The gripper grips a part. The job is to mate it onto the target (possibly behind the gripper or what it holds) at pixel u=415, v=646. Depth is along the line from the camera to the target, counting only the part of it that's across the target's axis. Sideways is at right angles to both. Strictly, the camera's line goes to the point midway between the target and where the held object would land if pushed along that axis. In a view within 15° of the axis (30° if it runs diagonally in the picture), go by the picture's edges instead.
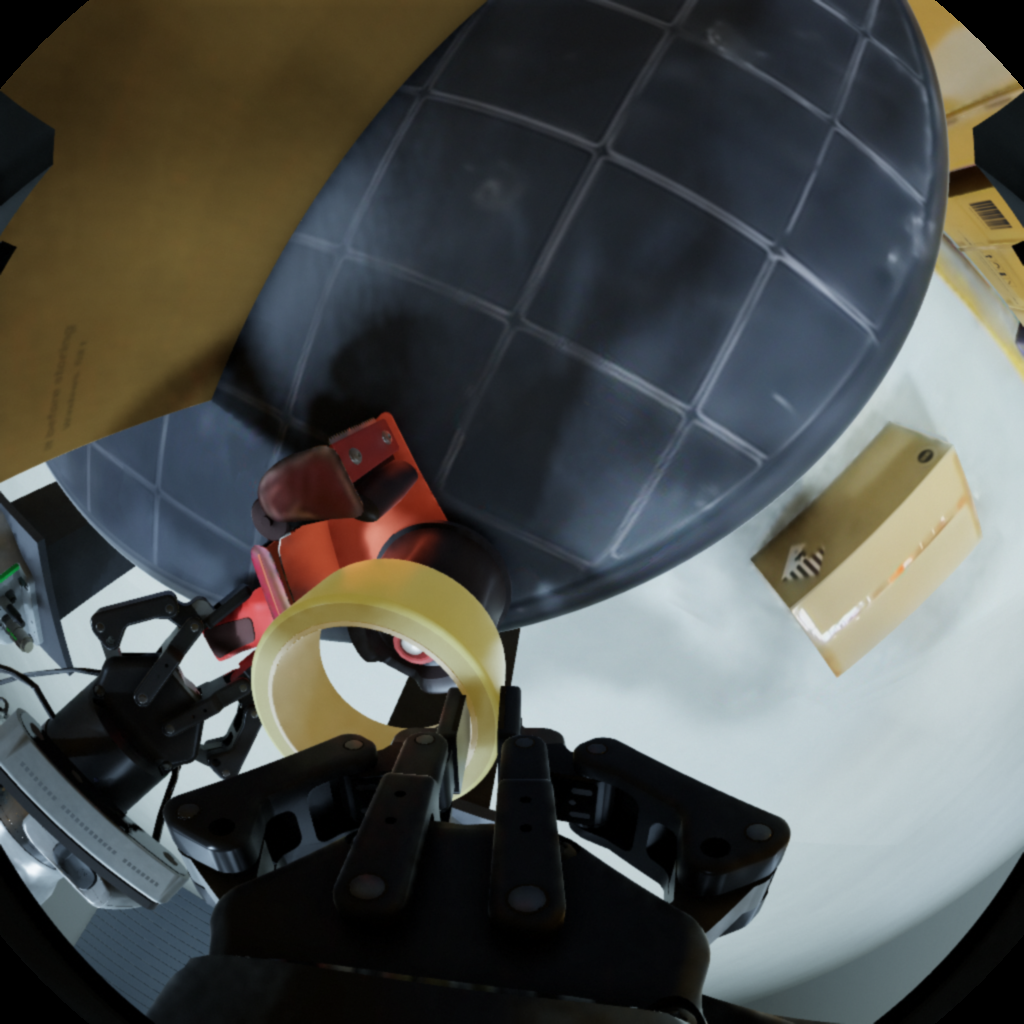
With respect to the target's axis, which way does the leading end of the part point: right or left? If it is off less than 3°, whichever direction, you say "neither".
neither
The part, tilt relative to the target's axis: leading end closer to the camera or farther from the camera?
farther
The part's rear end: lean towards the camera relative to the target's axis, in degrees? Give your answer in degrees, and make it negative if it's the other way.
13.3
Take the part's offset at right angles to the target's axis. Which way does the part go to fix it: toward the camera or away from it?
Toward the camera, 2.4 mm.
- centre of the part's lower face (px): x=397, y=661
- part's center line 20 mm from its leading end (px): x=386, y=682
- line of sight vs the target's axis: 42.4°
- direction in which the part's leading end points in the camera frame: [0.01, -0.16, 0.99]
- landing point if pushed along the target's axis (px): x=404, y=645
